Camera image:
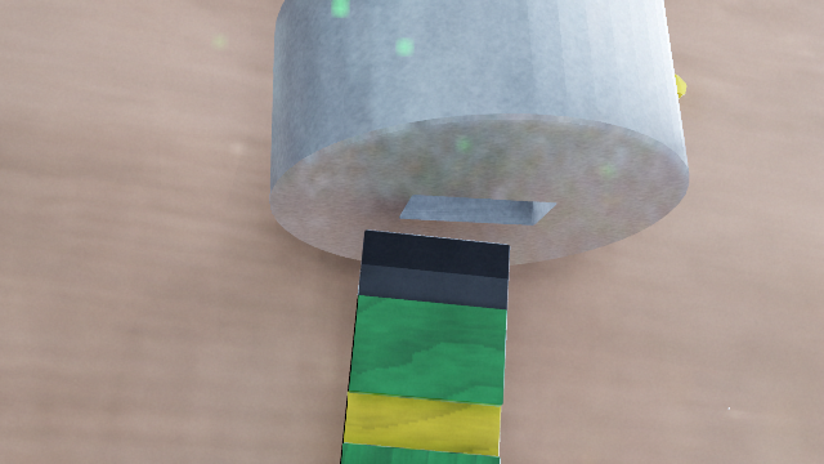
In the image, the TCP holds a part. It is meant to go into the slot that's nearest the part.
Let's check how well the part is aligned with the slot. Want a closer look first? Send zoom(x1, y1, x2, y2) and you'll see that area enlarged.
zoom(180, 54, 590, 464)
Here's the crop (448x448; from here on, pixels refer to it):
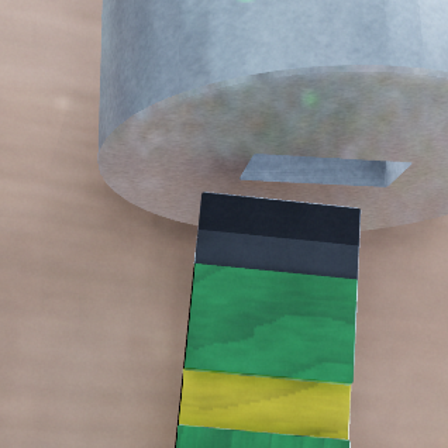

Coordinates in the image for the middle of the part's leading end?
[278, 209]

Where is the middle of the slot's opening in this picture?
[324, 171]

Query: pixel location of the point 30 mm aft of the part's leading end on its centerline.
[265, 377]

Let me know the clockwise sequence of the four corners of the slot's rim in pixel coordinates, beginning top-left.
[254, 153], [413, 162], [387, 187], [238, 179]

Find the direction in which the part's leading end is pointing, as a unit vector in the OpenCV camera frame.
[0.08, -0.94, 0.33]

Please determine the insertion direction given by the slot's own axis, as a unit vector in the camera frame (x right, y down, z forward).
[-0.03, -0.94, 0.33]

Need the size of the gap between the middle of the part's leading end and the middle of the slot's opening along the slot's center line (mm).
7.1 mm

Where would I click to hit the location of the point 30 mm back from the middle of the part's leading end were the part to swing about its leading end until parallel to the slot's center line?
[284, 378]

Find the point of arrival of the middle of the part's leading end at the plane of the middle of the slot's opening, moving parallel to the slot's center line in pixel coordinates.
[276, 172]

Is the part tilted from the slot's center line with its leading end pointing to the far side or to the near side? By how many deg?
Far side, 1 degree

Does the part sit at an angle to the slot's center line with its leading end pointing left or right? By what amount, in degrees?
Right, 6 degrees

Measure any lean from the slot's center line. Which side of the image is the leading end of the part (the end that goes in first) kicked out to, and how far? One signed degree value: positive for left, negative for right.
-6°

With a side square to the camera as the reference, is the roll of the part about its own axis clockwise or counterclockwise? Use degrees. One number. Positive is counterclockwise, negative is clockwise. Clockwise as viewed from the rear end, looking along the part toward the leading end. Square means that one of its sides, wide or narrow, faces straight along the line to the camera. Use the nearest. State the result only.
-5

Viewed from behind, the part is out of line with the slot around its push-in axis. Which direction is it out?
Counterclockwise
